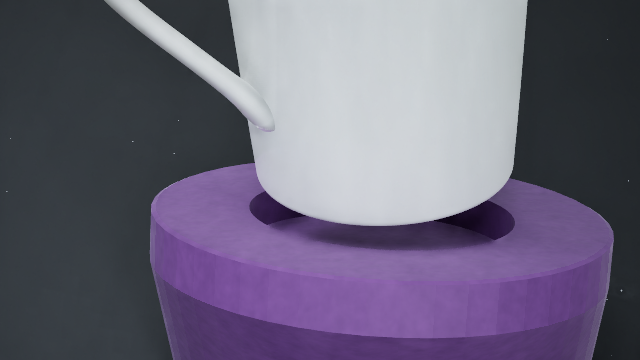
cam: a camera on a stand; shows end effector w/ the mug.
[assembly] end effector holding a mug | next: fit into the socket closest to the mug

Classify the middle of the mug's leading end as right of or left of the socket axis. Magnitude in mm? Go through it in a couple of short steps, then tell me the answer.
Leading end at (384, 165), socket at (381, 212)
Gap along the axis ≈ 12.0 mm
Pushed straight in, it lands at (381, 208)
Its miss has a component of 0.2 px left
Scale that way ≈ 3.7 px/mm
Offset = 0.2 / 3.7 = 0.1 mm
Answer: Left, 0.1 mm
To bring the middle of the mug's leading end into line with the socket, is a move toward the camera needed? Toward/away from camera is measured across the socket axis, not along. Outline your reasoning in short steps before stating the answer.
Leading end at (384, 165), socket at (381, 212)
Gap along the axis ≈ 12.0 mm
Pushed straight in, it lands at (381, 208)
Its miss has a component of 3.1 px away from the camera
Scale that way ≈ 0.96 px/mm
Offset = 3.1 / 0.96 = 3.2 mm
Answer: Yes
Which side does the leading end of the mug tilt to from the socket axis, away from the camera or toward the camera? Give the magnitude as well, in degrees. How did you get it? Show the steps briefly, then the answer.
If it were straight, the mug would be seen about 77° from end-on
It's seen about 63° from end-on
Its back end leans 77 - 63 = 14° toward the camera, so its leading end points away from the camera
Answer: Away, 14°
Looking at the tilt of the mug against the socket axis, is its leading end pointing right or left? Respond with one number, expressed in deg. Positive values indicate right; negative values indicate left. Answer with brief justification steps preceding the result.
Leading end at (384, 165)
30 mm back along its center line: (380, 63)
If it were straight, that would be at (391, 56)
The difference has a component of 10.2 px left
At about 3.8 px/mm, that's 10.2 / 3.8 = 2.7 mm
Its back end leans asin(2.7 / 30) = 5° that way, so its leading end points right
Answer: +5
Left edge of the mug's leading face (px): (257, 167)
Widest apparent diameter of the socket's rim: 266 px
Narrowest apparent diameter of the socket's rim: 69 px
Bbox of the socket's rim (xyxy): [249, 179, 514, 250]
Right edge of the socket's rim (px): (514, 220)
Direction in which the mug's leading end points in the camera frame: [0.05, 0.89, 0.46]
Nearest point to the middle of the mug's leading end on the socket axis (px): (384, 168)
